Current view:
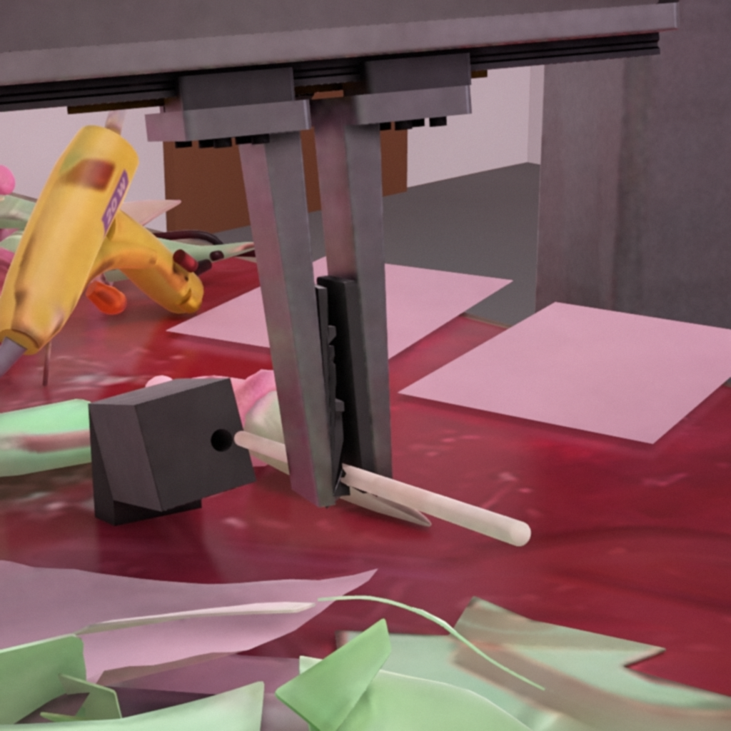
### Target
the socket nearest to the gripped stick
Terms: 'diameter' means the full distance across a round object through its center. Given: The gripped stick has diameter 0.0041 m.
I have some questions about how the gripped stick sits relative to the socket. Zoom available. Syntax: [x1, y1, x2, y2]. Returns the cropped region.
[190, 360, 310, 480]
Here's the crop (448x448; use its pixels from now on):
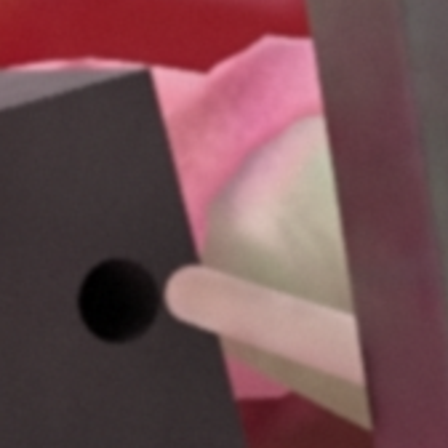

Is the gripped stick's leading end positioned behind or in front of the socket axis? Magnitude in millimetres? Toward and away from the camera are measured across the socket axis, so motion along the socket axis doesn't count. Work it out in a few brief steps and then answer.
Leading end at x=191, y=293, socket at x=118, y=300
Gap along the axis ≈ 20.2 mm
Pushed straight in, it lands at x=99, y=285
Its miss has a component of 20.3 px toward the viewer
Scale that way ≈ 12.18 px/mm
Offset = 20.3 / 12.18 = 1.7 mm
Answer: in front, 1.7 mm

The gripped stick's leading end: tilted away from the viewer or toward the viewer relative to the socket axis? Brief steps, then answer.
If it were straight, the gripped stick would be seen about 21° from end-on
It's seen about 16° from end-on
Its tail end leans 21 - 16 = 5° toward the viewer, so its leading end points away from the viewer
Answer: away

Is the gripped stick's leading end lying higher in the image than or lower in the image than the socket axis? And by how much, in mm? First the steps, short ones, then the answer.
Leading end at x=191, y=293, socket at x=118, y=300
Gap along the axis ≈ 20.2 mm
Pushed straight in, it lands at x=99, y=285
Its miss has a component of 13.4 px toward the top of the picture
Scale that way ≈ 12.91 px/mm
Offset = 13.4 / 12.91 = 1.0 mm
Answer: higher, 1.0 mm

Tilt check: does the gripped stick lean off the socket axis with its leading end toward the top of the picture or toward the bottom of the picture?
up

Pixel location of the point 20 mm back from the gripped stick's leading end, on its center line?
x=267, y=319
